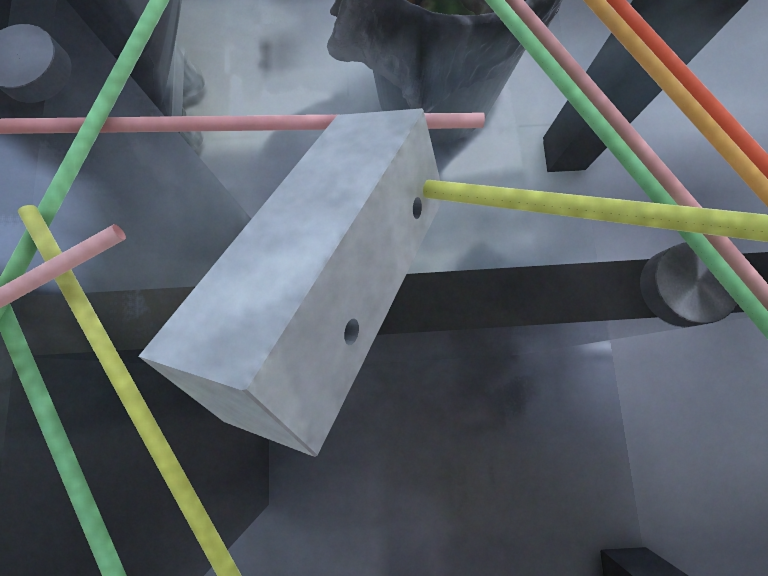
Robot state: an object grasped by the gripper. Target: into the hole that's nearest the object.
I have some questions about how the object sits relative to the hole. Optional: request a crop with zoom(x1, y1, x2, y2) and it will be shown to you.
zoom(410, 150, 530, 270)
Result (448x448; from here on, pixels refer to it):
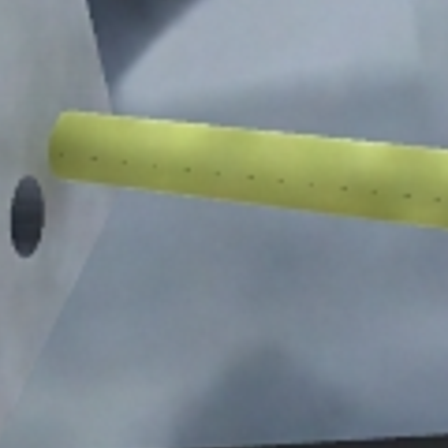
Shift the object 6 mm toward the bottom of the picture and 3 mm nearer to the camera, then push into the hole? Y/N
No. Tilt the object's back end 5° toward the top of the picture and 5° further from the camera, pivoting on its leading end. Then make that move, and push it straight in.
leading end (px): (64, 145)
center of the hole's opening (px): (27, 217)
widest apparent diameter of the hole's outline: 83 px
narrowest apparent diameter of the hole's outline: 34 px
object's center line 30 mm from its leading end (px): (400, 184)
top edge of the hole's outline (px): (29, 174)
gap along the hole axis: 2 mm
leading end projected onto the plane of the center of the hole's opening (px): (44, 145)
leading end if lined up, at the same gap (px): (47, 217)
